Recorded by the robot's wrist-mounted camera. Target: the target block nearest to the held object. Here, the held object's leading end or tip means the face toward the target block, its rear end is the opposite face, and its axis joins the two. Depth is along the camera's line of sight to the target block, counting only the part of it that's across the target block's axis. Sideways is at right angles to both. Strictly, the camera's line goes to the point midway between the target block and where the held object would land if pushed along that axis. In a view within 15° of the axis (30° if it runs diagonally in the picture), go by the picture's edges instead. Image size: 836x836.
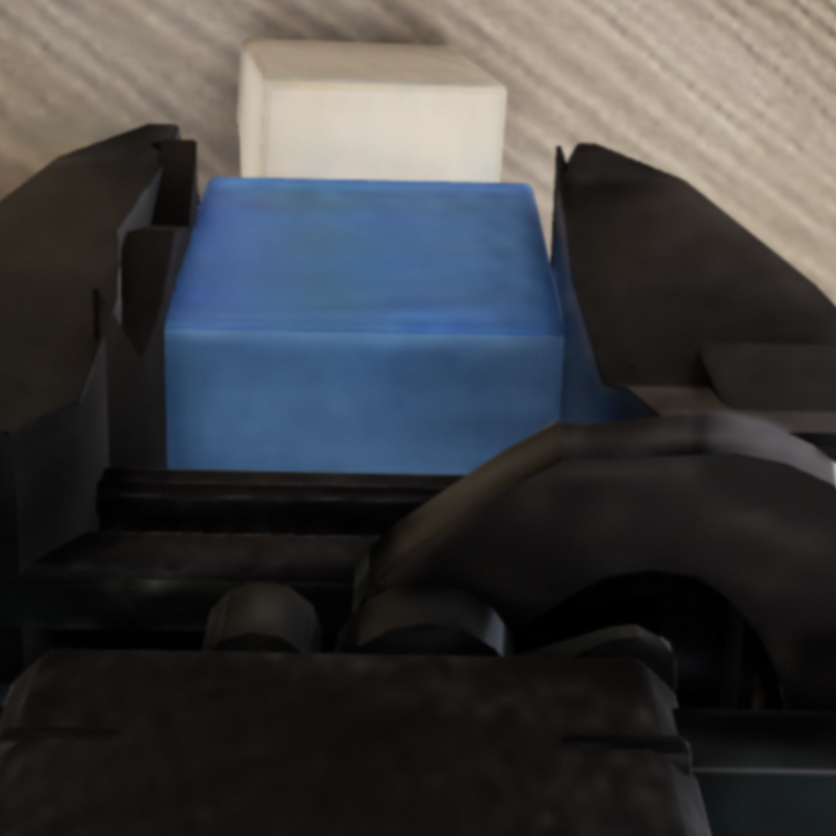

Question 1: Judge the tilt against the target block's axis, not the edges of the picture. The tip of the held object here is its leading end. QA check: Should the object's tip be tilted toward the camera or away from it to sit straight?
The tip should be tilted 3° away from the camera.
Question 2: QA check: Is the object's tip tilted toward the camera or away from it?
The tip is tilted 3° toward the camera.
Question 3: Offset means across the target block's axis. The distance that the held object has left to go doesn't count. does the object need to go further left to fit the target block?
no
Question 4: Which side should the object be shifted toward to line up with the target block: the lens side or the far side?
the far side
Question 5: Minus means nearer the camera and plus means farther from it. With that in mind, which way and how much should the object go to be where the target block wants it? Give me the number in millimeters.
+3.0 mm
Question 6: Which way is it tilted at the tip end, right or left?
right
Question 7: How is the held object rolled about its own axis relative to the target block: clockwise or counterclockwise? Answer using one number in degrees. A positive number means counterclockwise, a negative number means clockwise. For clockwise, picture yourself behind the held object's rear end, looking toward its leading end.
3
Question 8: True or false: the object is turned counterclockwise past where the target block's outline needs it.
True
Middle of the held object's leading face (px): (365, 467)
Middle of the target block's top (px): (372, 327)
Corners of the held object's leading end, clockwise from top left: (207, 172), (533, 179), (505, 727), (215, 724)
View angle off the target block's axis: 23°
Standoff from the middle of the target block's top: 35.9 mm
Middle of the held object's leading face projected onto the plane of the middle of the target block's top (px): (314, 328)
